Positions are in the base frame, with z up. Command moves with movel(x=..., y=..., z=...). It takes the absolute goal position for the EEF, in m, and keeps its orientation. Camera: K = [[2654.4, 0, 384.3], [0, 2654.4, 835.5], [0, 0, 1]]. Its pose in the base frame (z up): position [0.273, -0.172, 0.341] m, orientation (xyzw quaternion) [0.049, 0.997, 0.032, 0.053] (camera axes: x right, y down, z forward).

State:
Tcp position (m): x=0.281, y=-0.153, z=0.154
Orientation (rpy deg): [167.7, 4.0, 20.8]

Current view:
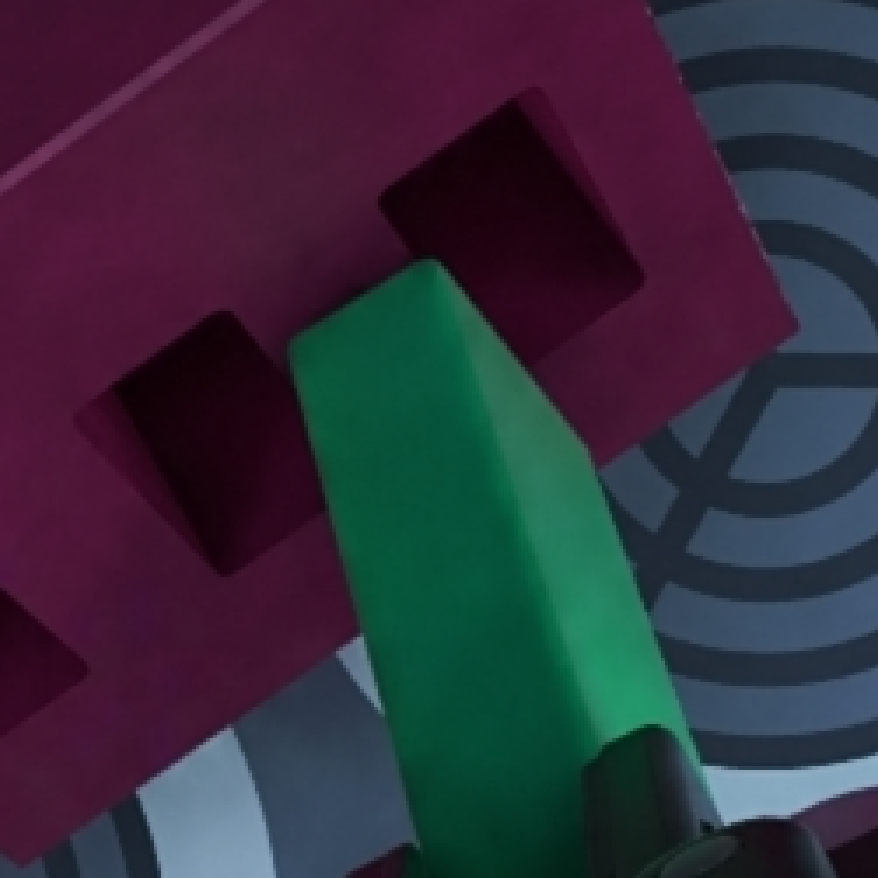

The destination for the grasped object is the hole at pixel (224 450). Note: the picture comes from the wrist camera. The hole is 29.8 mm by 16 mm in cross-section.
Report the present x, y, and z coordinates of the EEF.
x=0.281, y=-0.153, z=0.154
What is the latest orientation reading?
[167.7, 4.0, 20.8]
